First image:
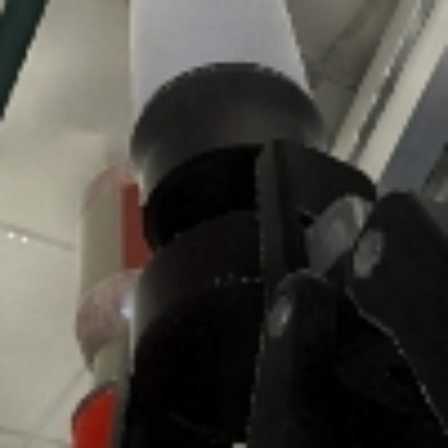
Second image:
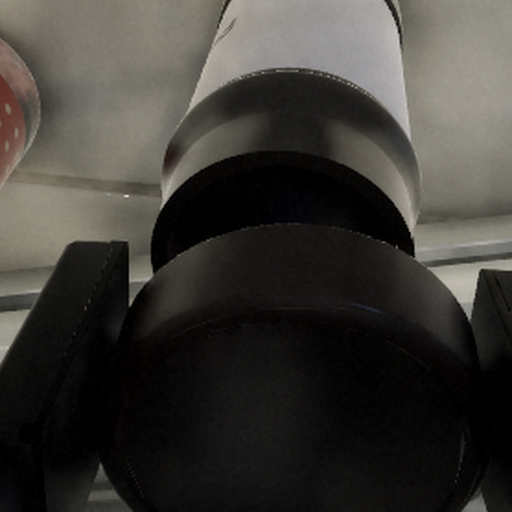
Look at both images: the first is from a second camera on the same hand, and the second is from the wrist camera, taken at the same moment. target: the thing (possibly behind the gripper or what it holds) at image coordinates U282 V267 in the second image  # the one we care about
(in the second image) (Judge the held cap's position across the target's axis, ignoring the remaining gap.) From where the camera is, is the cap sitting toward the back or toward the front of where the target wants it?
front
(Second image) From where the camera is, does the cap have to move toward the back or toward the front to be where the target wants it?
back
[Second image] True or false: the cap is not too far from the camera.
True
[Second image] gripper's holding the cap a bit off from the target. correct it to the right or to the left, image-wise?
to the left
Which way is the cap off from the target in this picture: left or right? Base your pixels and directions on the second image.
right
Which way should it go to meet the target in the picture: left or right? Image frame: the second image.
Left
